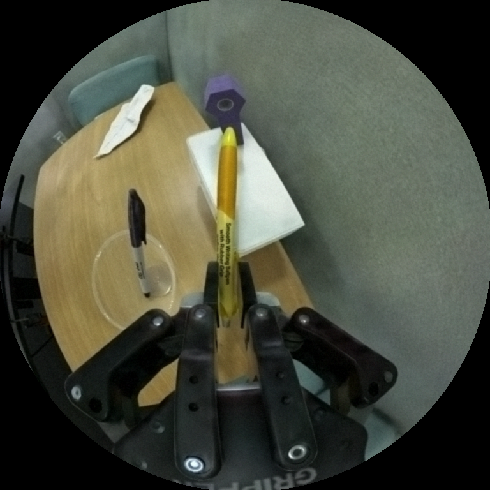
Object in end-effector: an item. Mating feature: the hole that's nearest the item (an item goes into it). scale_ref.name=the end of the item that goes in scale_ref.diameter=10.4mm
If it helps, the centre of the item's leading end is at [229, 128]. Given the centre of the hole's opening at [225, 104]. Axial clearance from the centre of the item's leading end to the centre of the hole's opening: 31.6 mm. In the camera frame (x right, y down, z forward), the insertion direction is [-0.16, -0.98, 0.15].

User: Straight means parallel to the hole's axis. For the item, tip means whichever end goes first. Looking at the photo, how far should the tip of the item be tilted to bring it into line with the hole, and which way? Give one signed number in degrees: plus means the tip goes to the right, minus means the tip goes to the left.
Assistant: -11°

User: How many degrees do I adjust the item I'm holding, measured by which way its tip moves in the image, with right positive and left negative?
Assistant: -11°

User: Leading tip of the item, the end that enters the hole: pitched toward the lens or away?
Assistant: Toward the lens

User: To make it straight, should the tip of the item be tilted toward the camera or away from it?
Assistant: The tip should be tilted 16° away from the camera.
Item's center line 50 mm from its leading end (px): [227, 199]
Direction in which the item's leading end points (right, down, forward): [0.02, -0.99, -0.14]
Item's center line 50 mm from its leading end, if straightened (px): [240, 190]
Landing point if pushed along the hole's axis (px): [225, 104]
